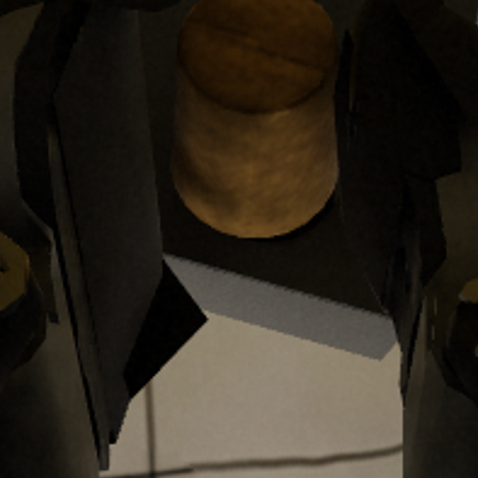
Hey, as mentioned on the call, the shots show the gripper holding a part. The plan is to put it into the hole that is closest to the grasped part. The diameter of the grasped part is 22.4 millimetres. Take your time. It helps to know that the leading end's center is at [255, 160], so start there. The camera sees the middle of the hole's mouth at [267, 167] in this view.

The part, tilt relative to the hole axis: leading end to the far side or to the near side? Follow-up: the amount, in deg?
near side, 7.5°
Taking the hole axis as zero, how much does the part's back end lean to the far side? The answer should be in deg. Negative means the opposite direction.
7.5
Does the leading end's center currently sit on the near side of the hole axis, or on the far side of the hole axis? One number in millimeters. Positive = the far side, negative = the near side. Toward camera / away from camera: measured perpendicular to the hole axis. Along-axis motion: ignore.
-5.9
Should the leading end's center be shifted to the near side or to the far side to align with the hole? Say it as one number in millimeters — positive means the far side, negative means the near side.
5.9
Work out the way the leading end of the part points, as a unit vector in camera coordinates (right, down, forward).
[-0.02, 0.52, 0.85]
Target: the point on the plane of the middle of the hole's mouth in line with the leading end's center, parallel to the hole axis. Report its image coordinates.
[253, 203]
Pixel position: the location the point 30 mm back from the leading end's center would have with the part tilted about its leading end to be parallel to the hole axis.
[257, 77]
